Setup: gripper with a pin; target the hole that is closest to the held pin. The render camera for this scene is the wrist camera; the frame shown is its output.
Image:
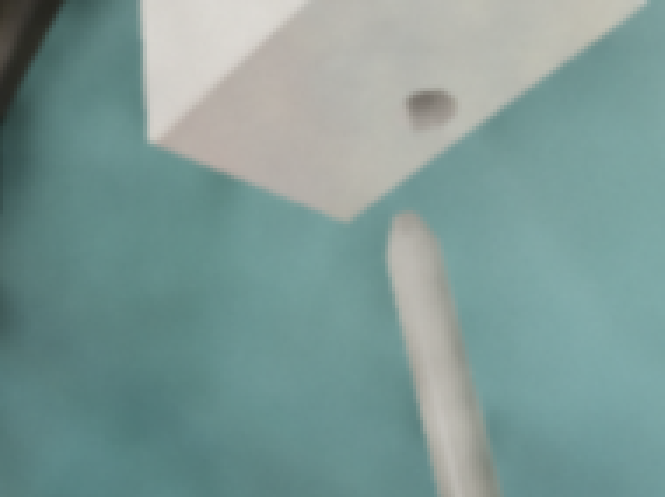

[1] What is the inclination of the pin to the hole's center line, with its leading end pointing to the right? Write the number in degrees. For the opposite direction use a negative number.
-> -1
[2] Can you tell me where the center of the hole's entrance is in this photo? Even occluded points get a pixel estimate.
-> x=427, y=111
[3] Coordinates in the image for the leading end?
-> x=405, y=217
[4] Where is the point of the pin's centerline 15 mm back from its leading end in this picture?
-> x=436, y=348
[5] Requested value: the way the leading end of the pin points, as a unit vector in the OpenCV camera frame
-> [-0.21, -0.85, 0.49]
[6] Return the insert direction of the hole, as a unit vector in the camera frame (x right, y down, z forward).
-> [-0.20, -0.86, 0.47]
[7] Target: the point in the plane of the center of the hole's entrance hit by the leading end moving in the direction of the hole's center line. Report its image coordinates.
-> x=383, y=118
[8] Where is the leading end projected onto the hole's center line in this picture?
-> x=451, y=208
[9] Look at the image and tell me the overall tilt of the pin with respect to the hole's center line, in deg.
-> 1°
